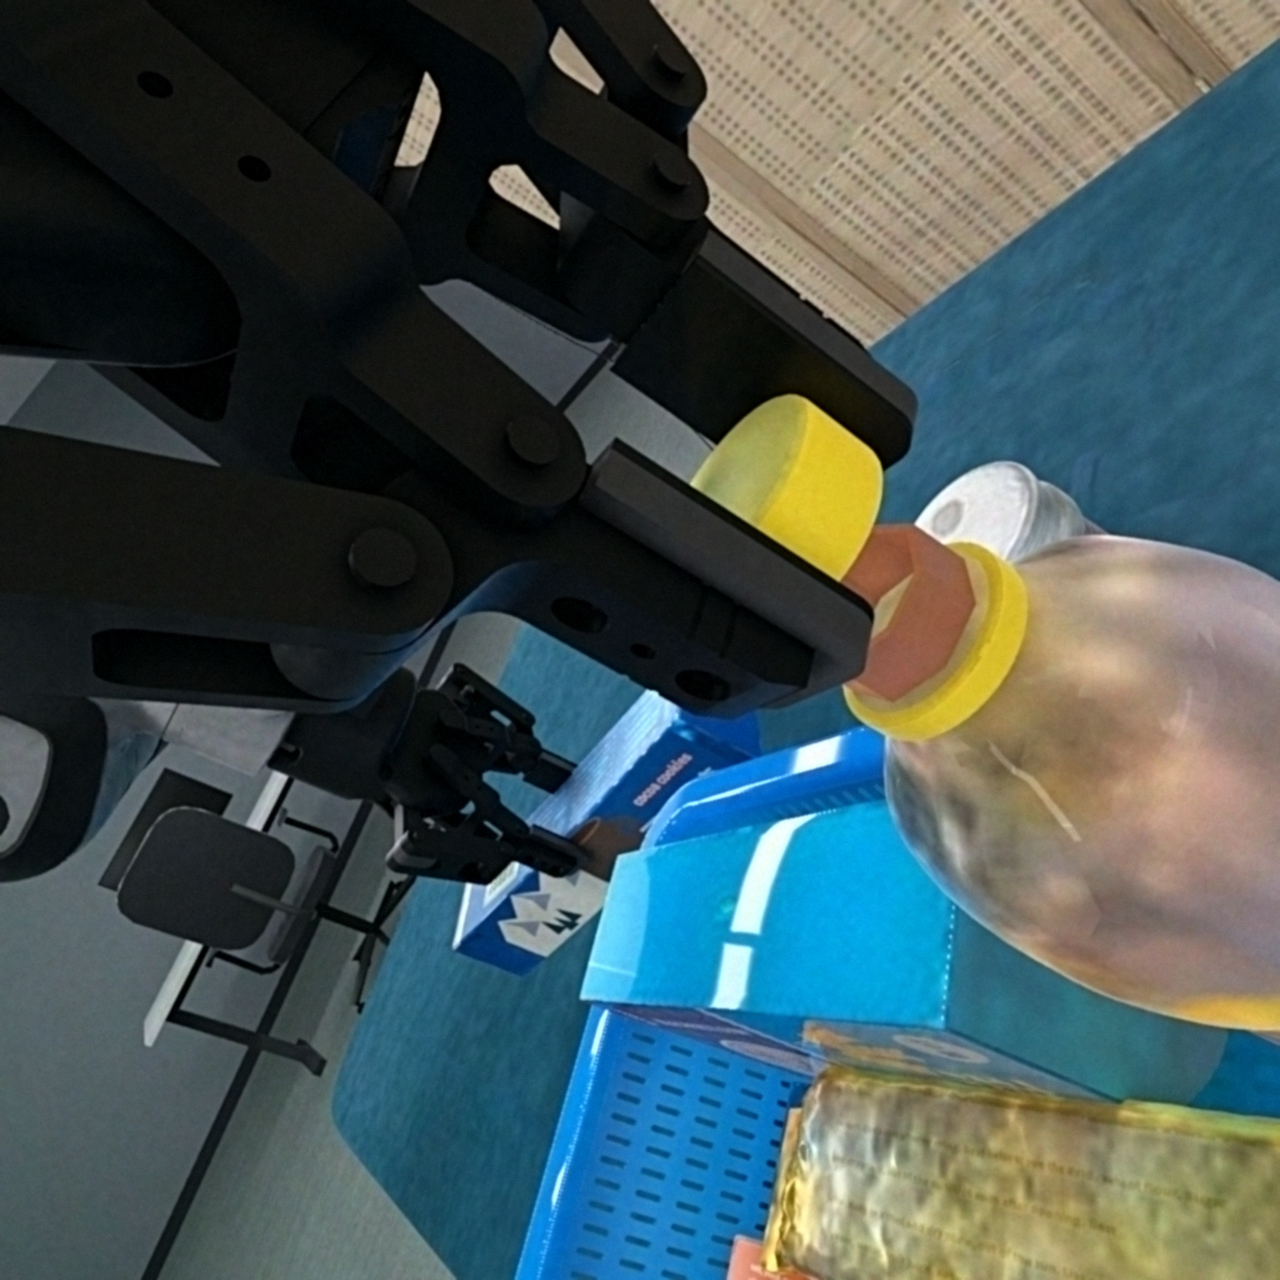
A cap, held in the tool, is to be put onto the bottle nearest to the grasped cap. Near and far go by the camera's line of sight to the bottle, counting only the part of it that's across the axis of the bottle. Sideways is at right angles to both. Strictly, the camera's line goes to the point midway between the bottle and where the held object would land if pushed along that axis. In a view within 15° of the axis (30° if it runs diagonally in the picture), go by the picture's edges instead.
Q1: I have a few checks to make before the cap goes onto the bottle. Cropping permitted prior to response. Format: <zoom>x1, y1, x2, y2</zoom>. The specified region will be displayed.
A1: <zoom>670, 360, 1100, 790</zoom>
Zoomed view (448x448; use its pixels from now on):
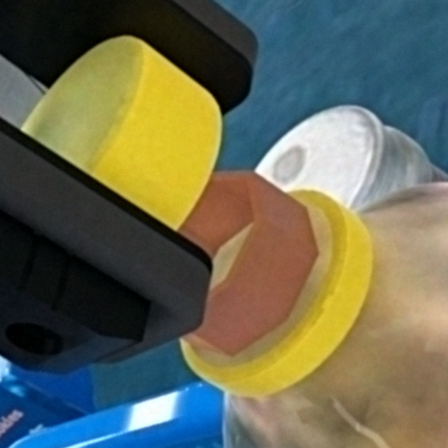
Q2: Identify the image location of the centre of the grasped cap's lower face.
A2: (139, 193)
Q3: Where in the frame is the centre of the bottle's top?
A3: (195, 244)
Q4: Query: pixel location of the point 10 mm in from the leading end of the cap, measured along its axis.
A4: (79, 151)
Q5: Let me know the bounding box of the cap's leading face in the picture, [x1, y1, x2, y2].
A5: [65, 94, 226, 294]
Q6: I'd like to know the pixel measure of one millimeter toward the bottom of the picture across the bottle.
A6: 7.6
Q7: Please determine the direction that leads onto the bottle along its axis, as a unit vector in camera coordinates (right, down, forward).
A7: [0.82, 0.45, 0.34]
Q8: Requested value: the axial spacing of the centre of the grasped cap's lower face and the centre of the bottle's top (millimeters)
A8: 12 mm
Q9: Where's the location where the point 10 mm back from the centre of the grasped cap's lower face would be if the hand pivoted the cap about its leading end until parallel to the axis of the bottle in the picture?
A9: (77, 153)
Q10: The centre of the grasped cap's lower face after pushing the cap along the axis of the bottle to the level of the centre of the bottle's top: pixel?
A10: (209, 238)
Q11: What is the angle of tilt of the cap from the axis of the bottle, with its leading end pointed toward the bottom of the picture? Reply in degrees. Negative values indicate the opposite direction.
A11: +2
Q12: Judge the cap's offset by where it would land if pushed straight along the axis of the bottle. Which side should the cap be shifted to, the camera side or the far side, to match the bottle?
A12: The far side, 2 mm.
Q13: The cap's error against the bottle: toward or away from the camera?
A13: Toward
